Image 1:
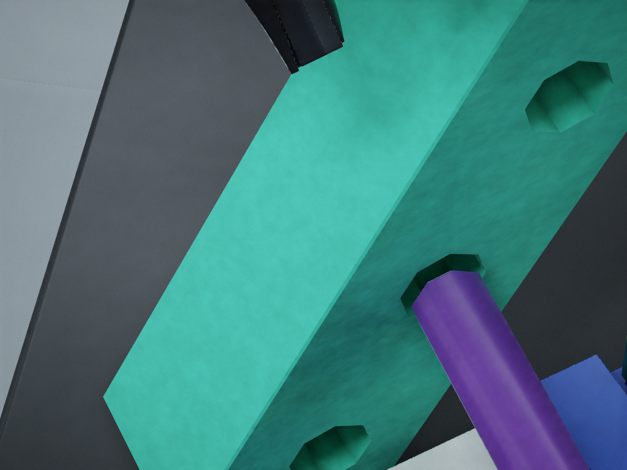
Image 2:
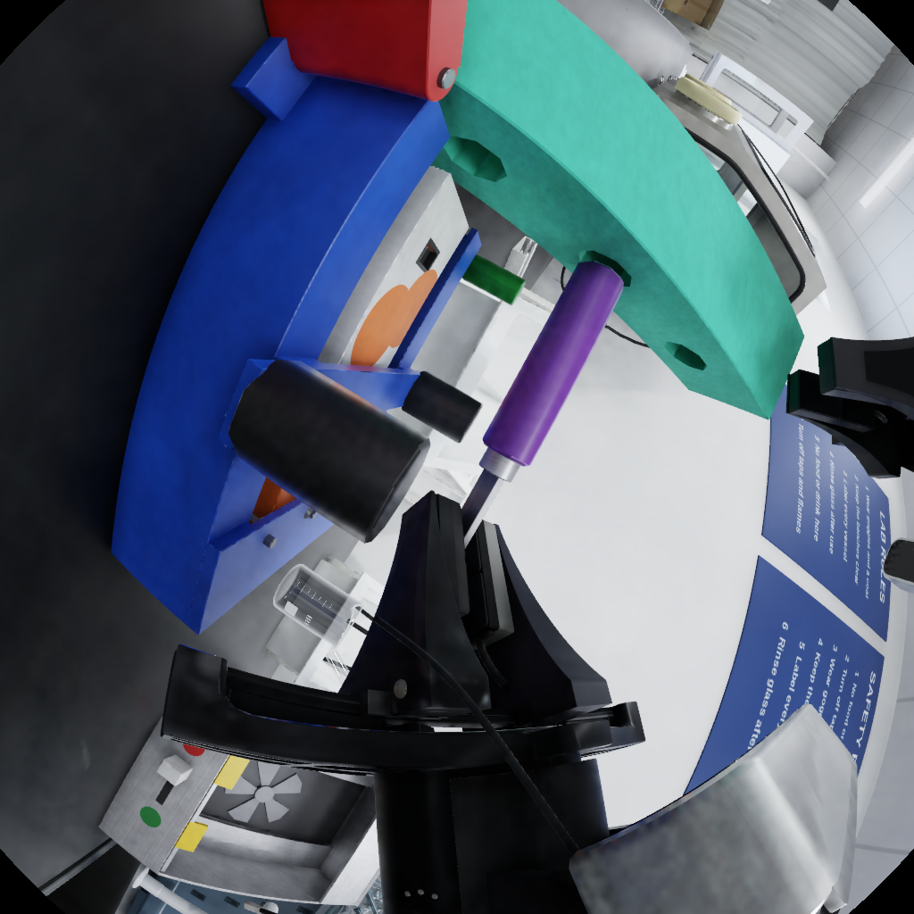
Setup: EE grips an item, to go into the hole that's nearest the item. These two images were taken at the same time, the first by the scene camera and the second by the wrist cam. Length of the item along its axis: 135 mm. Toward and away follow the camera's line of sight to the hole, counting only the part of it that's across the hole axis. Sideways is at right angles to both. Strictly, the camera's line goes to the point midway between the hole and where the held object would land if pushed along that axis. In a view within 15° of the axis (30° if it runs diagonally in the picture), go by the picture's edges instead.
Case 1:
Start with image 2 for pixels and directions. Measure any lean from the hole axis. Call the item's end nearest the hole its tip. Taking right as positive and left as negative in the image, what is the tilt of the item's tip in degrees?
-2.1°
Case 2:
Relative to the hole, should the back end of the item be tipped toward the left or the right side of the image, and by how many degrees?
Toward the left side, 2.1 degrees
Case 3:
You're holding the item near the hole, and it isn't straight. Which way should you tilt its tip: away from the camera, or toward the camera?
toward
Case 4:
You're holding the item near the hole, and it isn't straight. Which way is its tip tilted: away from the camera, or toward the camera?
away
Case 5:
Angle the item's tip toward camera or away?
toward
